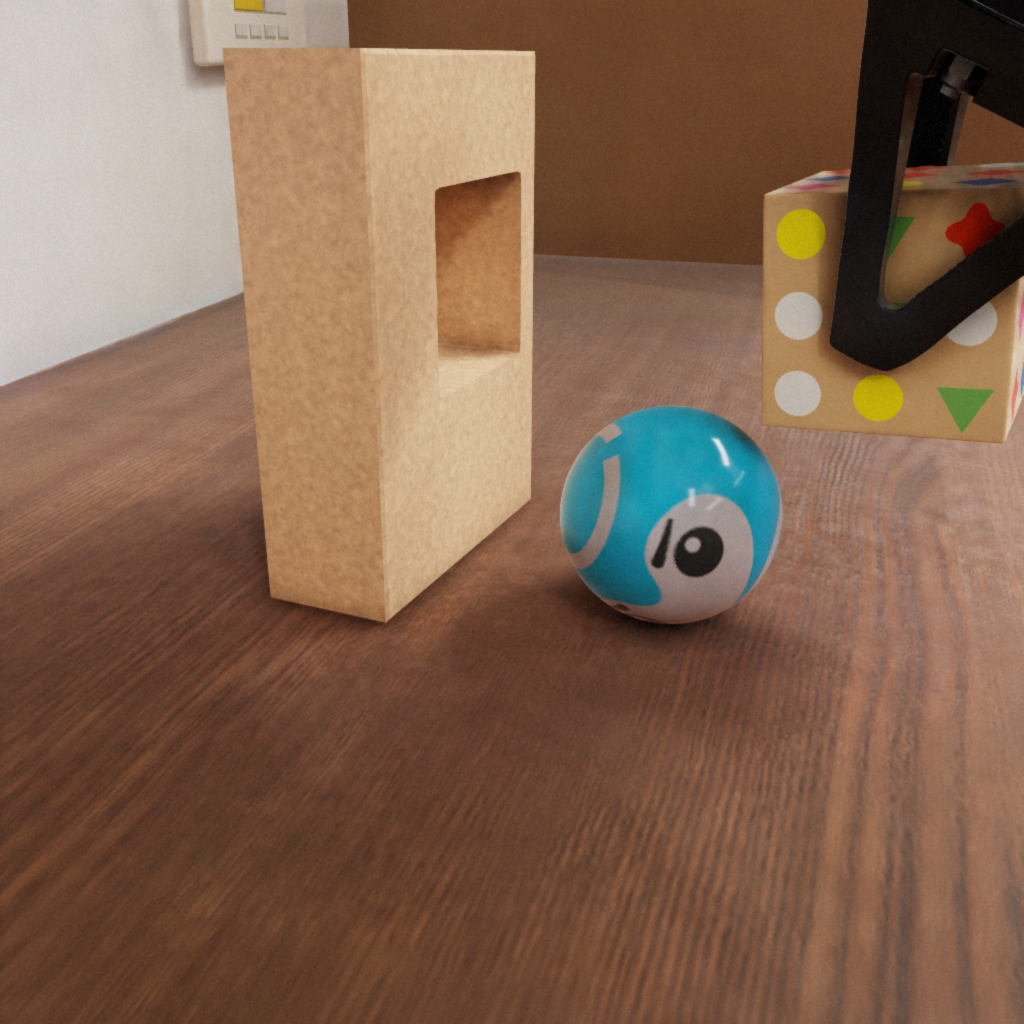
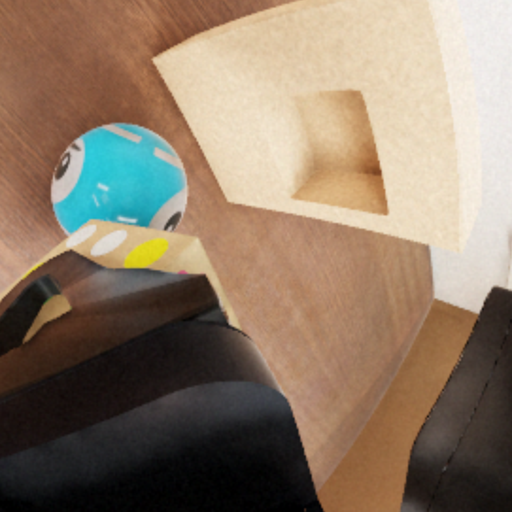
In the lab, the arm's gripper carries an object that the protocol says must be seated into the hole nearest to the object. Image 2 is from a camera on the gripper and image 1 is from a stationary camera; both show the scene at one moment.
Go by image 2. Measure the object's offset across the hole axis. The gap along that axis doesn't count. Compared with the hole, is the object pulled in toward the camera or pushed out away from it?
Pulled in
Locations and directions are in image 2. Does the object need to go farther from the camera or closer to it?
Farther from the camera, by 5.4 mm.
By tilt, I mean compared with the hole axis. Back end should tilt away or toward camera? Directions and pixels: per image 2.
away
